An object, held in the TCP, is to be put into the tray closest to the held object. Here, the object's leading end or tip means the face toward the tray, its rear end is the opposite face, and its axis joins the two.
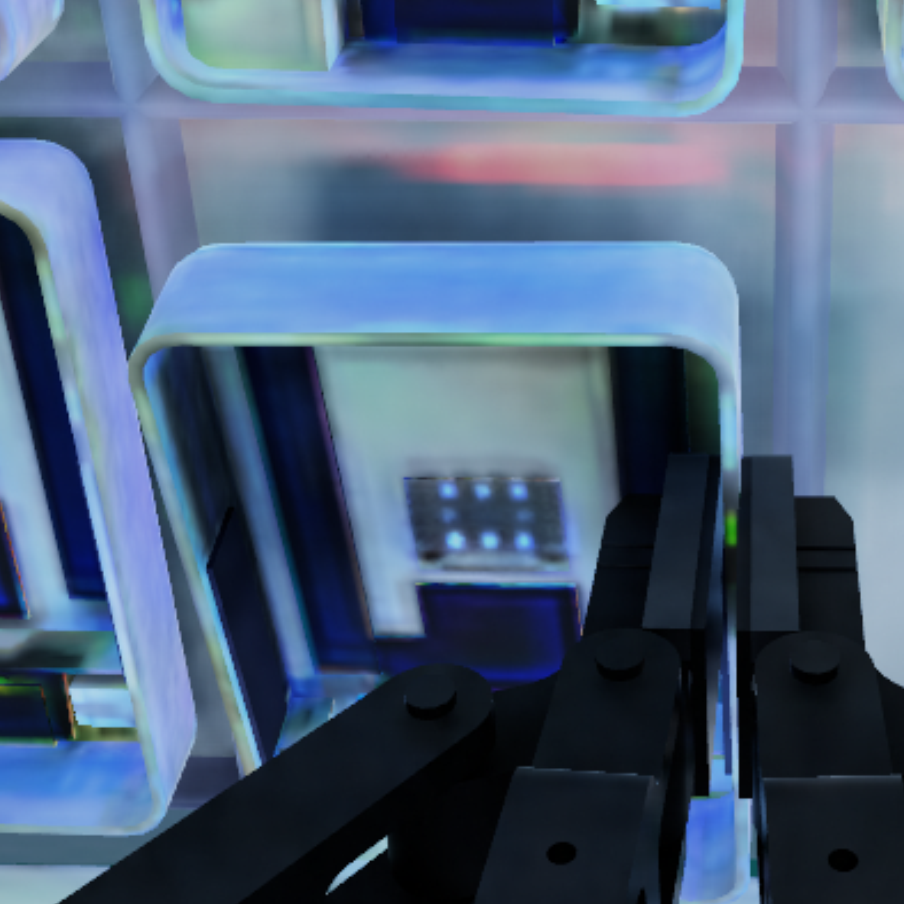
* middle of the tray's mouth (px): (496, 503)
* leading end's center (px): (494, 547)
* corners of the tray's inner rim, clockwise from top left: (142, 116), (796, 122), (784, 818), (260, 802)
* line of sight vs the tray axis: 39°
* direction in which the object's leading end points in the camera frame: [0.05, -0.56, 0.83]
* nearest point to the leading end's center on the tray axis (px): (486, 543)
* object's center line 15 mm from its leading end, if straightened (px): (476, 625)
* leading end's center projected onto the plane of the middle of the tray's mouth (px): (503, 506)

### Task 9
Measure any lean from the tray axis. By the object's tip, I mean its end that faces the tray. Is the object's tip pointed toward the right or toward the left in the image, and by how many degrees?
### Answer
Toward the left, 2°

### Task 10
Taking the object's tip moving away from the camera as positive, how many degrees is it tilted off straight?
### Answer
-7°

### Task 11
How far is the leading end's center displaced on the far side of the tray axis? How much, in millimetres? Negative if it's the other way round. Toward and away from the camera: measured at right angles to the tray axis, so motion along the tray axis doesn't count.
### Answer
0

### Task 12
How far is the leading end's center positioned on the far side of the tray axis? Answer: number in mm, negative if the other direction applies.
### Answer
0

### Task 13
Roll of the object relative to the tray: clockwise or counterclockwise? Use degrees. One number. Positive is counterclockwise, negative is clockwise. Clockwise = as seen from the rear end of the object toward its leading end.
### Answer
1
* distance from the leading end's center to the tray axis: 1 mm
